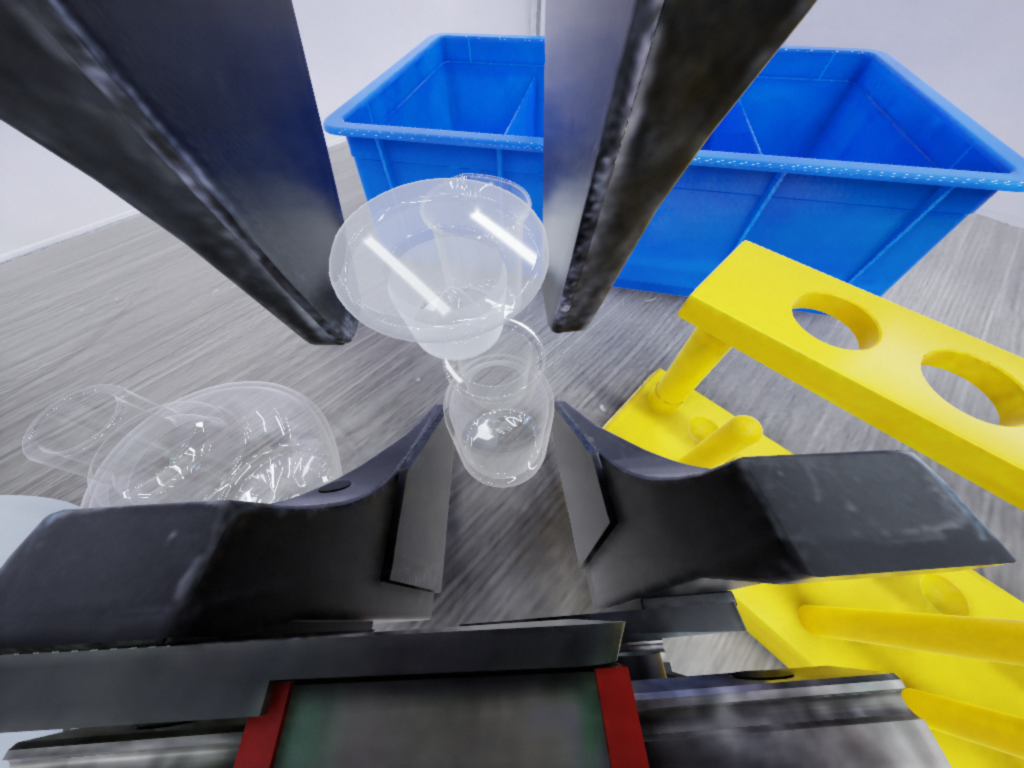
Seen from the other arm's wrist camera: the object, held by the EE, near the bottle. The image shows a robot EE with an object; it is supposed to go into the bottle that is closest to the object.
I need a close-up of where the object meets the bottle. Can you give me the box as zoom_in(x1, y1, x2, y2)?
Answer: zoom_in(240, 160, 560, 480)
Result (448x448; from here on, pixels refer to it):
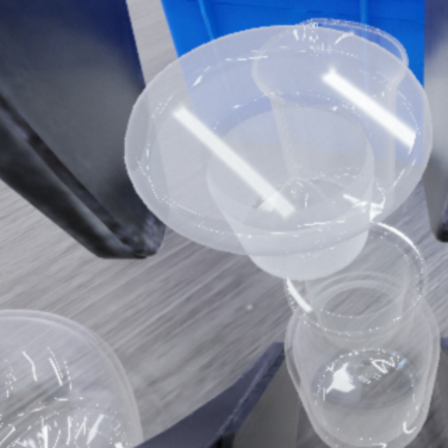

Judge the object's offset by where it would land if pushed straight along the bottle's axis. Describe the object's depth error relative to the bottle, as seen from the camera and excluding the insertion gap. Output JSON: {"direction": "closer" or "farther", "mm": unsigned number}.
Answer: {"direction": "closer", "mm": 8.9}

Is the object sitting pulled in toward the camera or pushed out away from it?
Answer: Pulled in toward the camera, 8.9 mm.

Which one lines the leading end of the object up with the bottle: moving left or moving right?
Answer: Right

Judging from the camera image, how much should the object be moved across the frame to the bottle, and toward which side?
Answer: 8.1 mm toward the right

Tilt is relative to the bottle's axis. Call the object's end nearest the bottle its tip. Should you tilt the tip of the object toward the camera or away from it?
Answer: toward
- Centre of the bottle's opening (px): (355, 271)
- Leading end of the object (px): (305, 226)
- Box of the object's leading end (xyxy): [241, 178, 369, 280]
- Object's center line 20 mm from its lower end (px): (282, 129)
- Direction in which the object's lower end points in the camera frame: [0.00, 0.46, 0.89]
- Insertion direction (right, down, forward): [0.02, 0.53, 0.85]
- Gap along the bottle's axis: 25.7 mm
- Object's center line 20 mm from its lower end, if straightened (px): (282, 120)
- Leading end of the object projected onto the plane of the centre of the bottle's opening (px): (324, 309)
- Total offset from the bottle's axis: 12.0 mm
